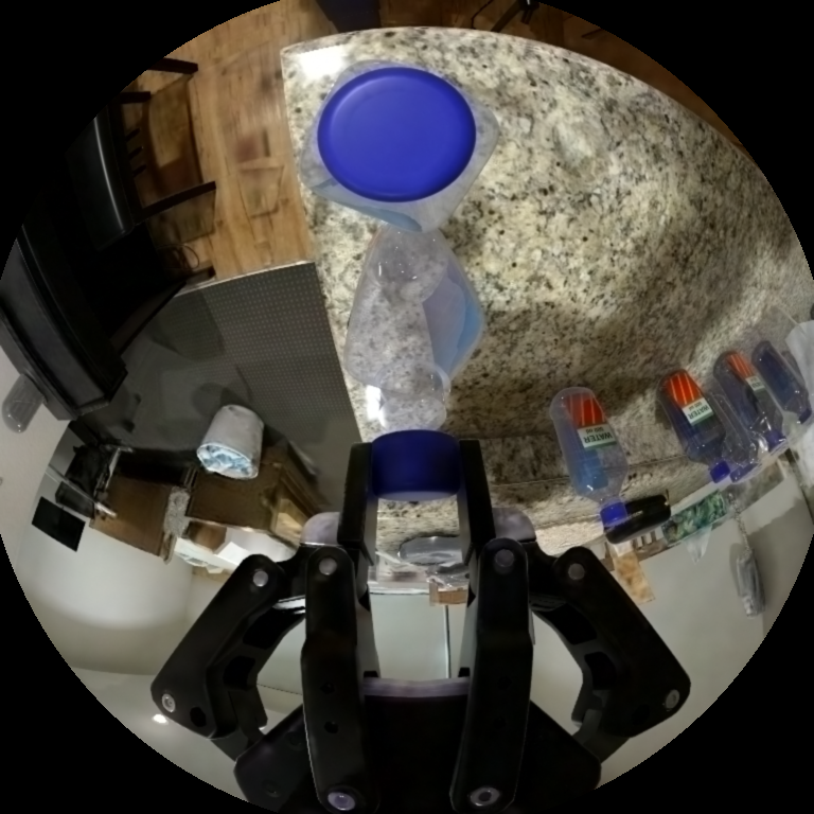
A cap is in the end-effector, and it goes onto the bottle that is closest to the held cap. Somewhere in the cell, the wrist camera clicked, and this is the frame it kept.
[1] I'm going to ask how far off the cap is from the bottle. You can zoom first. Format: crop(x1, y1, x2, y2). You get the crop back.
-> crop(360, 360, 510, 510)
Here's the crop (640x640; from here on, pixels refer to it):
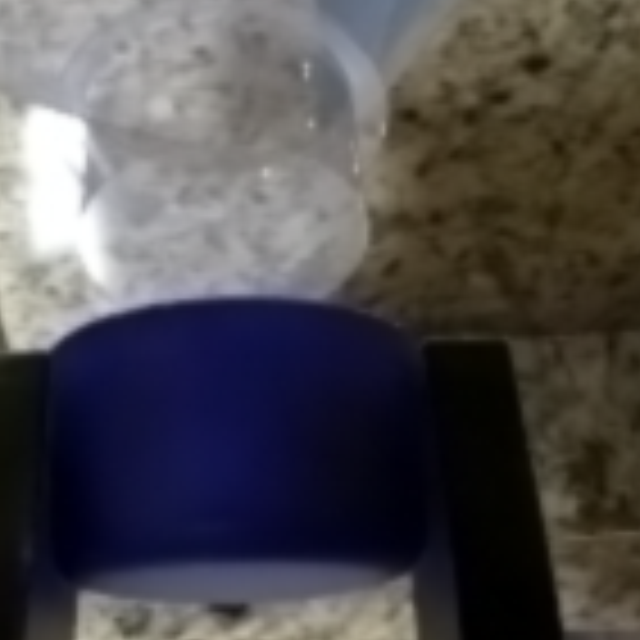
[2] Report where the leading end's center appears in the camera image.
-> (233, 362)
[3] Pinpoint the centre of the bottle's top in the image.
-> (223, 241)
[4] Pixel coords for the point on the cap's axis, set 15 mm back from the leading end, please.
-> (238, 543)
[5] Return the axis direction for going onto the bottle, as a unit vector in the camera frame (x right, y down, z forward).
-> [-0.02, -0.76, 0.65]
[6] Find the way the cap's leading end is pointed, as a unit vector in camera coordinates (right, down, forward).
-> [-0.02, -0.90, 0.43]
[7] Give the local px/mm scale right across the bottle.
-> 11.4
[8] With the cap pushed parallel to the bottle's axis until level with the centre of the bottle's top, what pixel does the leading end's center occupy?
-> (228, 241)
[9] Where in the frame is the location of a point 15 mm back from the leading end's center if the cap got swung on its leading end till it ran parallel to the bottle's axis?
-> (239, 527)
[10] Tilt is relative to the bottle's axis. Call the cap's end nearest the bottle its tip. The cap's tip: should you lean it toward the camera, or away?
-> away
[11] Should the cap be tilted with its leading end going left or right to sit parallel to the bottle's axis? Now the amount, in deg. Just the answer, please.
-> Left, 0.7 deg
